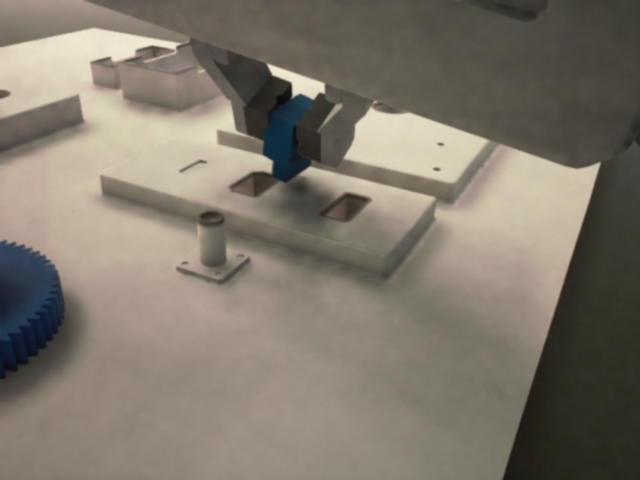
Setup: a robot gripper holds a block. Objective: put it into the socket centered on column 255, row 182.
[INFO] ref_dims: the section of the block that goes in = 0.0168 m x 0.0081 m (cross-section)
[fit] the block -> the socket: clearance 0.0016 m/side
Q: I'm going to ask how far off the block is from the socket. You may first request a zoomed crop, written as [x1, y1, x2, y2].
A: [170, 50, 380, 260]
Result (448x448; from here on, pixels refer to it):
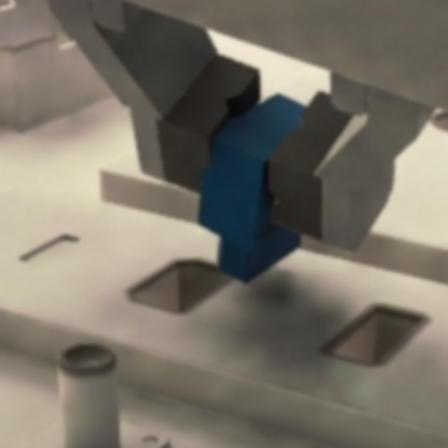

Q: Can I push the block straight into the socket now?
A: Not yet. Swing the block's upper end 4° left and 10° to the far side, pivoting on its lower end. Turn it 7° counterclockwise, as seen from its upper end. Shift the block 13 mm left and 4 mm to the near side. Then push it straight in.

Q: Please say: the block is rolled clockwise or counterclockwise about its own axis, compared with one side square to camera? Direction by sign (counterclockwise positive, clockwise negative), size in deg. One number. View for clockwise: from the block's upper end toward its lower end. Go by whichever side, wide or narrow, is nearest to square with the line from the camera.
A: -32
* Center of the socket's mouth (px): (182, 283)
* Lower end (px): (255, 256)
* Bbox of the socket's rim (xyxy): [132, 260, 236, 310]
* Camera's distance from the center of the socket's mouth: 23.9 cm
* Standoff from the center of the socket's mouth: 4 mm
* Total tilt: 11°
